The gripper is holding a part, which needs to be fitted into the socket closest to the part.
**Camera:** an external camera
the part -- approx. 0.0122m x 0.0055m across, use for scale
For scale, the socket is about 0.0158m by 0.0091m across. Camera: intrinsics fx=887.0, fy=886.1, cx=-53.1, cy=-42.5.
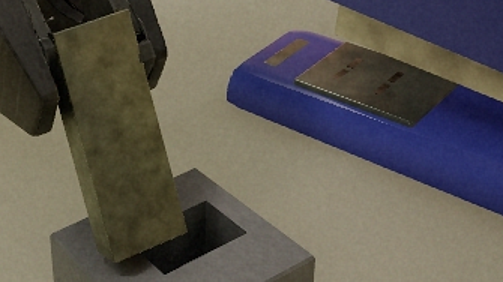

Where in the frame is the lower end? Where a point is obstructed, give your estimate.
(142, 242)
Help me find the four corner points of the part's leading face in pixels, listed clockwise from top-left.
(97, 251), (168, 222), (188, 232), (115, 263)
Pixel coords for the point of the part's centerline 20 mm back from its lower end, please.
(107, 112)
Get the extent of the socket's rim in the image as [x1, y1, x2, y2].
[125, 200, 247, 275]
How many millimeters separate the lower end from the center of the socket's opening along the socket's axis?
3.2 mm
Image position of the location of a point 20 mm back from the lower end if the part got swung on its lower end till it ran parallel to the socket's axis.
(139, 127)
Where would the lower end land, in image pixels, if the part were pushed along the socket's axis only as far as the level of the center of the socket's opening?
(143, 258)
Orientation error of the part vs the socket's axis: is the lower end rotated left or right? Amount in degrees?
13° right
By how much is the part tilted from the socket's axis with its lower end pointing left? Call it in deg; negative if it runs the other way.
-13
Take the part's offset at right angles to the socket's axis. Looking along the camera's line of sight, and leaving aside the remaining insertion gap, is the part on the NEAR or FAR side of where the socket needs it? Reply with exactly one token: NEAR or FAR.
NEAR
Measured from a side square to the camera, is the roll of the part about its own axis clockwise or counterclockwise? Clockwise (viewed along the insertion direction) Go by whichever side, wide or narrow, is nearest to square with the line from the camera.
Counterclockwise
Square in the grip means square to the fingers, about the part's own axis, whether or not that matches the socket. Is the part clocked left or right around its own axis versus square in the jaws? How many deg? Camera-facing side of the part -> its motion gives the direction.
1° left
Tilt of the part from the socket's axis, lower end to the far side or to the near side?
Near side
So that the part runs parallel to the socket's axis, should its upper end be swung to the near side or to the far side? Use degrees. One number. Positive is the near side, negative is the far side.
17
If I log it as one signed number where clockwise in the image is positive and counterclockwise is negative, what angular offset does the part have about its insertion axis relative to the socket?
6°
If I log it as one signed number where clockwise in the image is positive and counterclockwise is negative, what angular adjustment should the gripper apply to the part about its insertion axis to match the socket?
-6°
